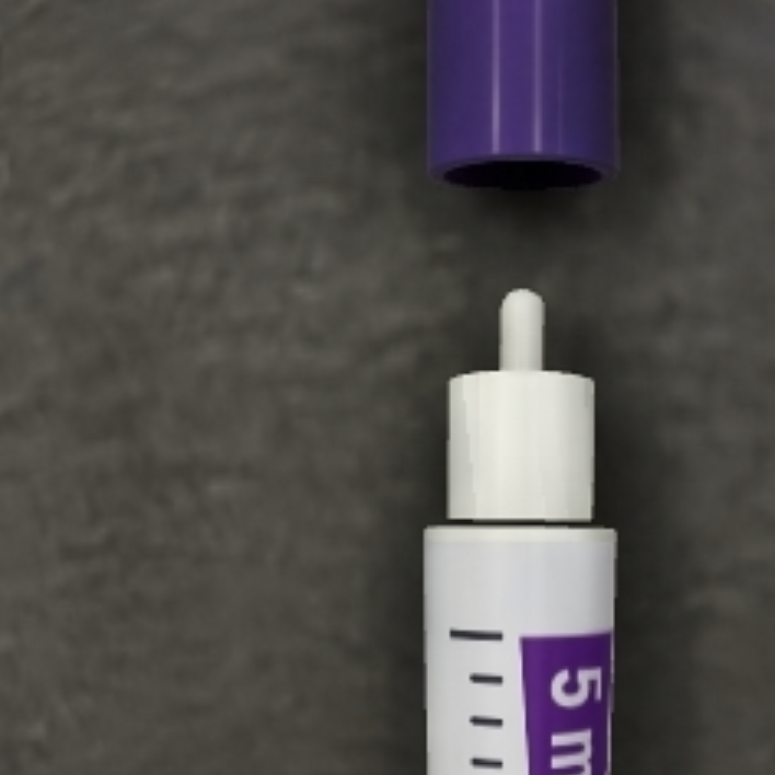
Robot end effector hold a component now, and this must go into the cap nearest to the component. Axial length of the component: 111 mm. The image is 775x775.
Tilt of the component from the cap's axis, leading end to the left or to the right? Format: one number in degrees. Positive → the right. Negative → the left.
0.6
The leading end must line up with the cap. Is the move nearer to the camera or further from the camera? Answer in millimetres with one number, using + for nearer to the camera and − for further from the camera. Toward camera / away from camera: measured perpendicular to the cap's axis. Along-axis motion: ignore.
-1.5
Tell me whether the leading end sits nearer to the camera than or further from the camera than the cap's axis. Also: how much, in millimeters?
1.5 mm nearer
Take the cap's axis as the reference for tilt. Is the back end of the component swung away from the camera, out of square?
No
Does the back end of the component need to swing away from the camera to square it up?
Yes
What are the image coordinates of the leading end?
(522, 289)
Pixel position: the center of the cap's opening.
(523, 175)
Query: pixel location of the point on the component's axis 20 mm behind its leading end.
(520, 532)
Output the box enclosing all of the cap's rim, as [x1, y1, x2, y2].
[444, 159, 602, 189]
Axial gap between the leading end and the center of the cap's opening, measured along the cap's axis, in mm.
10.0 mm
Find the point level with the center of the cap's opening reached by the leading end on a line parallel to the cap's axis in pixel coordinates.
(522, 172)
